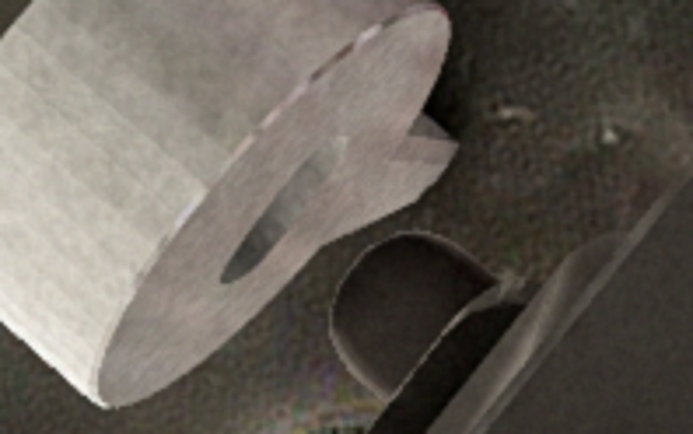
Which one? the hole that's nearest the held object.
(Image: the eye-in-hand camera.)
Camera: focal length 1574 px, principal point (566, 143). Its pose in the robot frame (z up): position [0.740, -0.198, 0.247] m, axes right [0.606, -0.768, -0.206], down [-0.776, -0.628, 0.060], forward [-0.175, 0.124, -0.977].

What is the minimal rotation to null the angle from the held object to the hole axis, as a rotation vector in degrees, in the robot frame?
[1, 0, 0]
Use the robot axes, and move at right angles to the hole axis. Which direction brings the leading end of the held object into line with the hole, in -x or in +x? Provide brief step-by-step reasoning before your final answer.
Move down in the image ≈ 0.4 mm, along [-0.95, 0.00, 0.32]
Move away from the camera ≈ -4.5 mm, along [-0.32, 0.00, -0.95]
x: 0.4 × -0.95 + -4.5 × -0.32 = 1.1 mm
So: +x
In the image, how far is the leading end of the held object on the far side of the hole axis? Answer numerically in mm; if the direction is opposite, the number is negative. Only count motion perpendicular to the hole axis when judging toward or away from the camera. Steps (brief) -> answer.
Leading end at (356, 266), hole at (284, 210)
Gap along the axis ≈ 9.7 mm
Pushed straight in, it lands at (294, 213)
Its miss has a component of 9.1 px away from the camera
Scale that way ≈ 2.0 px/mm
Offset = 9.1 / 2.0 = 4.6 mm
So: 4.6
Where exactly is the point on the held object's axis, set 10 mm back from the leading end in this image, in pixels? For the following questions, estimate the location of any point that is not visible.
(421, 322)
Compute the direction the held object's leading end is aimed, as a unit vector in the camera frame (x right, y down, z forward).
[-0.76, -0.63, 0.14]
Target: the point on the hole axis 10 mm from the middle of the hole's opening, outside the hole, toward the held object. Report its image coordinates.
(351, 266)
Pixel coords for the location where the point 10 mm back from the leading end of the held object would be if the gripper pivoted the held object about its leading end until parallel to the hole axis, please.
(421, 322)
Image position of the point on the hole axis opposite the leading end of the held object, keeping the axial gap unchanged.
(348, 264)
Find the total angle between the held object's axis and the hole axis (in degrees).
1°
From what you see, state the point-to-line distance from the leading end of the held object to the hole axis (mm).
4.6 mm
